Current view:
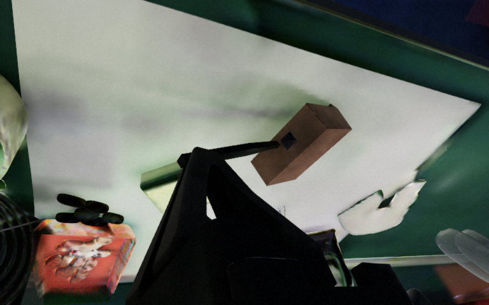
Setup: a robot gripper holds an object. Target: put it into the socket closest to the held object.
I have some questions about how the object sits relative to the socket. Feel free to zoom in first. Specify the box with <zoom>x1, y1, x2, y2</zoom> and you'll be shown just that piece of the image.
<zoom>230, 100, 330, 200</zoom>
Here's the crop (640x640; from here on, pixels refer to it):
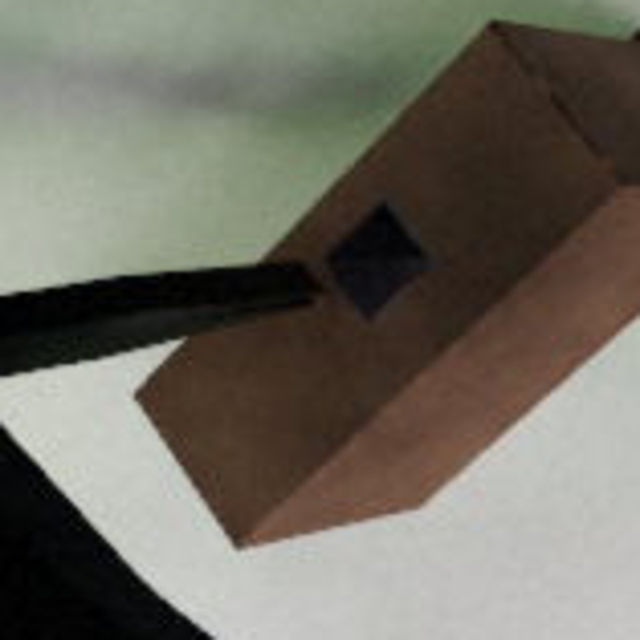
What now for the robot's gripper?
Tilt the object's rear end 4° up in the image, pivoting on its leading end. Move the object 2.2 mm up in the image and 8.5 mm closer to the camera. Then slide it straight in.
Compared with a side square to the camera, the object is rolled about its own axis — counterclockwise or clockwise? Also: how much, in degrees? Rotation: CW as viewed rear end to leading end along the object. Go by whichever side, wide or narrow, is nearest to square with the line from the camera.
counterclockwise, 32°
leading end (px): [306, 283]
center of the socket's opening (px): [375, 261]
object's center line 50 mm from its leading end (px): [28, 331]
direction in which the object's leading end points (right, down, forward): [0.62, -0.12, 0.78]
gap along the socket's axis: 1.7 mm
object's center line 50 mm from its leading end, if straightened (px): [21, 298]
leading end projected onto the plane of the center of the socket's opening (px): [314, 282]
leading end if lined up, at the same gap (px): [368, 261]
